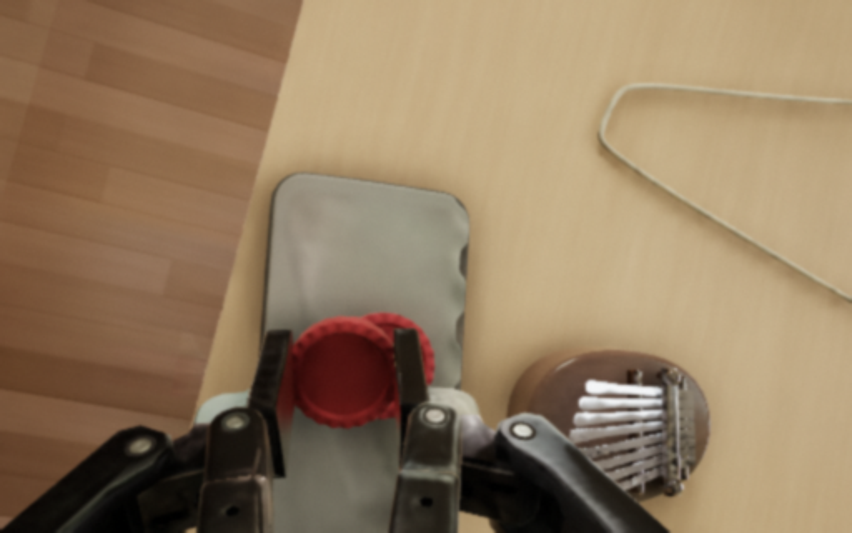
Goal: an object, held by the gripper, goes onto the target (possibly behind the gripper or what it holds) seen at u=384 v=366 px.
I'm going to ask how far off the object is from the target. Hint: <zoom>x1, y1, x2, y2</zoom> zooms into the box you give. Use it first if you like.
<zoom>120, 150, 490, 520</zoom>
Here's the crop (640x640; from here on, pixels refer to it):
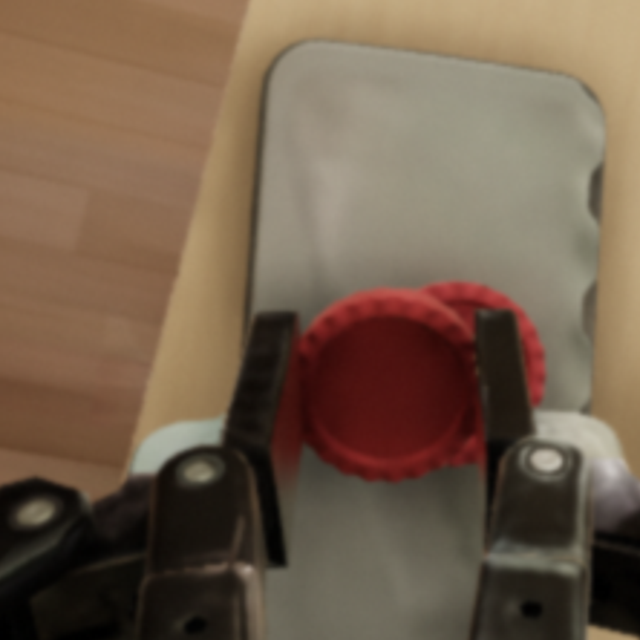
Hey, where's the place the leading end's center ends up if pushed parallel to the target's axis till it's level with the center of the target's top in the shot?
[384, 374]
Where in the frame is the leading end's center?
[389, 378]
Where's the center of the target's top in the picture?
[458, 374]
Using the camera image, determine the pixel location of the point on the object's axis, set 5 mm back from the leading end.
[387, 389]
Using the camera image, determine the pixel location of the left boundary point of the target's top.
[366, 377]
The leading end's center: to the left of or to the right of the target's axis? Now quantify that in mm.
left, 13.1 mm
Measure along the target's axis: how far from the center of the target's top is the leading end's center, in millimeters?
Can't tell exactly when looking along the axis: roughly 0 to 18 mm. A look from the side would settle it.
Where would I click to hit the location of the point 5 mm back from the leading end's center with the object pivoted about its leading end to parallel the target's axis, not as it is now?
[393, 381]
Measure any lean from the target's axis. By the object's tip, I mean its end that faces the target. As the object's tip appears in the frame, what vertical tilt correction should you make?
Tip tilted down
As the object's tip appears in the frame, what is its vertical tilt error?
Tip tilted up
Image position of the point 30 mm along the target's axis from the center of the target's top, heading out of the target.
[502, 395]
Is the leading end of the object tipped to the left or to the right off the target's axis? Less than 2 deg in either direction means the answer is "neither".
right
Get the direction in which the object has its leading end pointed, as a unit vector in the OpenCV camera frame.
[-0.08, -0.23, 0.97]
